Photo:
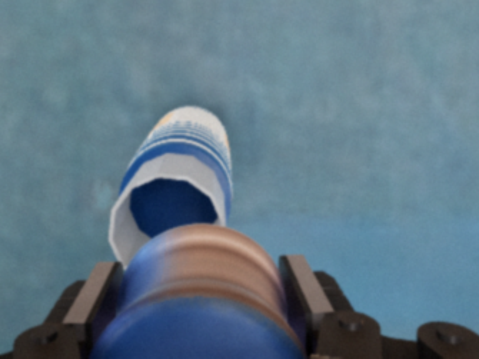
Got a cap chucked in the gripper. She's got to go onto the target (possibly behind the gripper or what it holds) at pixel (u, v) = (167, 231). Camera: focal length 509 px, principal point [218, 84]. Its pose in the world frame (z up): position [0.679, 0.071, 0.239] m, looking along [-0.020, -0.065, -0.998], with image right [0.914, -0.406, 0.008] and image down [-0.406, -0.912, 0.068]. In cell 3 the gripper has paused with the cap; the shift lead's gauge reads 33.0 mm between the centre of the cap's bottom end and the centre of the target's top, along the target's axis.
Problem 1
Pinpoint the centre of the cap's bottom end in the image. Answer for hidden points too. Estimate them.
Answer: [202, 302]
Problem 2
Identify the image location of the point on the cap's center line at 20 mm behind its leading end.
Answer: [200, 350]
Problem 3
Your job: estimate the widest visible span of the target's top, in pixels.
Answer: 118 px
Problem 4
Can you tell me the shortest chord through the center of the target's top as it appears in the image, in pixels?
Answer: 113 px
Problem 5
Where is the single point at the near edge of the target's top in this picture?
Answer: [175, 173]
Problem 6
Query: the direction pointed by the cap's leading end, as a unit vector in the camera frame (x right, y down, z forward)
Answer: [-0.01, -0.15, 0.99]
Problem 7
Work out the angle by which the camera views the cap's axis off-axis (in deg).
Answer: 32°
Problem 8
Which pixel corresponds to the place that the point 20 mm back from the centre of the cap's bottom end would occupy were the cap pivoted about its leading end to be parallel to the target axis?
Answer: [200, 343]
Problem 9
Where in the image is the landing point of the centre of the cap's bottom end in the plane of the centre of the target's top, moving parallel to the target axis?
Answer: [204, 255]
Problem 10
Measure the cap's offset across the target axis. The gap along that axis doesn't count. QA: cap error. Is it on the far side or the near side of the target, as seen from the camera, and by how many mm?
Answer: Far side, 7 mm
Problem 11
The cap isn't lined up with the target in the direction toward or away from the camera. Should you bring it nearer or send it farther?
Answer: Nearer
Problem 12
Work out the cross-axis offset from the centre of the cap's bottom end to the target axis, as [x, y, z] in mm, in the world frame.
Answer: [-8.3, 13.0, 0.0]
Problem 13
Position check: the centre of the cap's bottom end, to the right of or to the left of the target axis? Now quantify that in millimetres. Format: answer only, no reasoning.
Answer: right, 14 mm
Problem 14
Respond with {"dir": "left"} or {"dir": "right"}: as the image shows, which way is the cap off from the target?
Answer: {"dir": "right"}
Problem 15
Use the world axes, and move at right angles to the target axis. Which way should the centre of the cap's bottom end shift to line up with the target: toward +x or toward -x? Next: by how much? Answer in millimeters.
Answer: -x, 8 mm
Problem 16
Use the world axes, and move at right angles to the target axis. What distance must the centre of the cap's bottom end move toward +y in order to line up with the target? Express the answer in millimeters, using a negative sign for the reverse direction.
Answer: +13
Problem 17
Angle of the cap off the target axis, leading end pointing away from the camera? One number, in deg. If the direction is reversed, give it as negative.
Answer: -5
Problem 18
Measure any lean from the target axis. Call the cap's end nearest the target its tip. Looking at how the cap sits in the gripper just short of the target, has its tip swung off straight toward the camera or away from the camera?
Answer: Its tip has swung 5° toward the camera.
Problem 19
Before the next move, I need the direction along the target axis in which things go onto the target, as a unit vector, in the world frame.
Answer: [0.00, 0.00, -1.00]
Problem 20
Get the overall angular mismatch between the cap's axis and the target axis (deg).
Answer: 5°
